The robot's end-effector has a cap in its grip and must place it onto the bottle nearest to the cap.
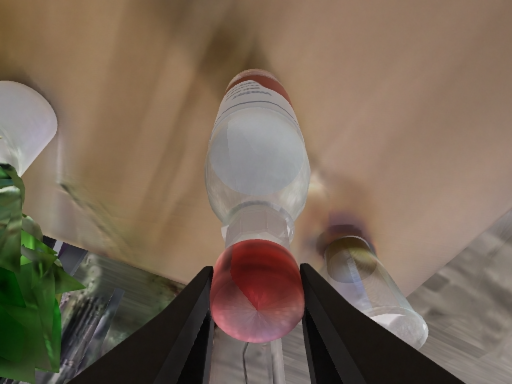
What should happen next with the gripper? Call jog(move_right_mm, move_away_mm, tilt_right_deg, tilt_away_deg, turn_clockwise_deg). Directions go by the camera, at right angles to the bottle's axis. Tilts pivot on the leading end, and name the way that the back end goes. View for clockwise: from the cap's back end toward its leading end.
jog(0.7, -1.6, -1, 7, 0)
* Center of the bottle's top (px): (258, 255)
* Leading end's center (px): (256, 275)
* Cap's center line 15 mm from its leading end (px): (257, 305)
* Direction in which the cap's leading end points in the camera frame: [-0.02, -0.42, 0.91]
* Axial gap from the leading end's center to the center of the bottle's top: 9 mm
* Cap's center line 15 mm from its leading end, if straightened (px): (257, 309)
